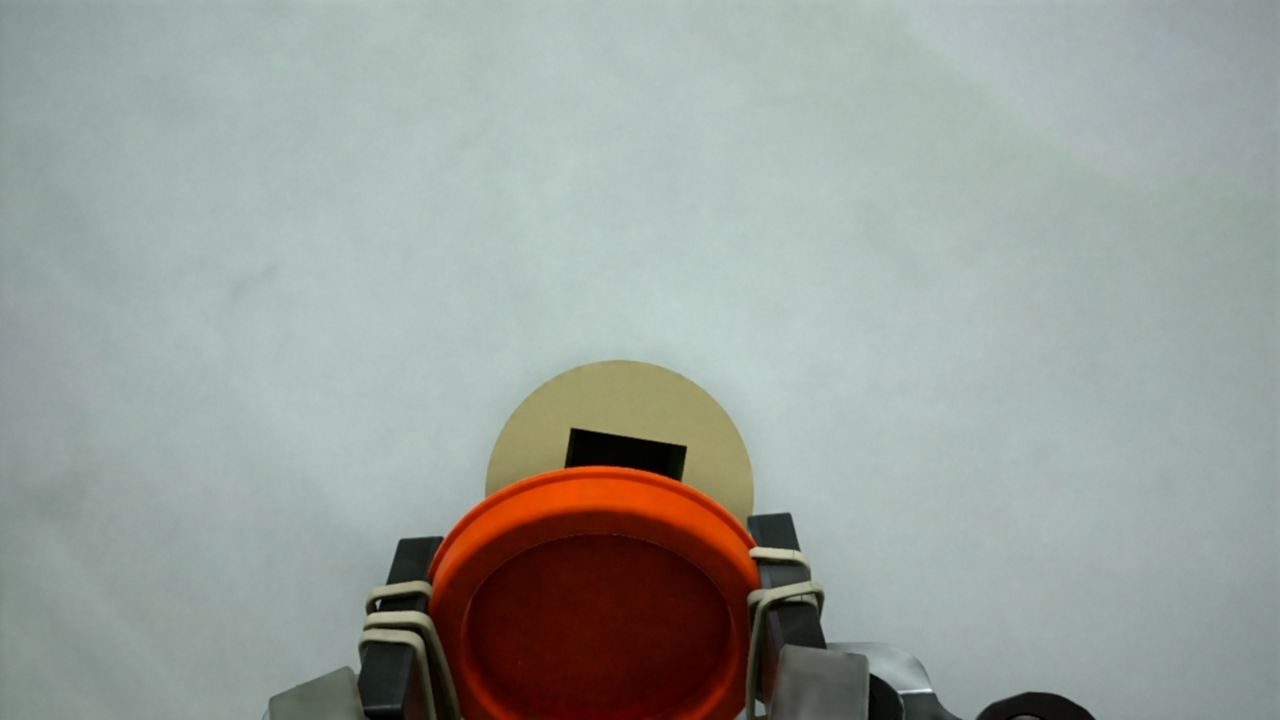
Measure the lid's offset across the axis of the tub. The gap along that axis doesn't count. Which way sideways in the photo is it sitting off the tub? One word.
left
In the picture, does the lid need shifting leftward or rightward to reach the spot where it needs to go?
It needs shifting rightward.
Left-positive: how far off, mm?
3.1 mm
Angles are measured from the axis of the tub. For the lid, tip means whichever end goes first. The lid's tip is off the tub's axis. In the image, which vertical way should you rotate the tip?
Down
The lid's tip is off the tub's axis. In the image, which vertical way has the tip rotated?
Up
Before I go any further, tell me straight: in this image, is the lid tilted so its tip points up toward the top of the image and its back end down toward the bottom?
Yes
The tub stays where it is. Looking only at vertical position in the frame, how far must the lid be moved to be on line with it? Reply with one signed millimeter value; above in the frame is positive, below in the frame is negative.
+14.4 mm
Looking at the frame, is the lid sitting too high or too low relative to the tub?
Too low
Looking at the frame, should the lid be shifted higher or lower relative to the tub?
Higher
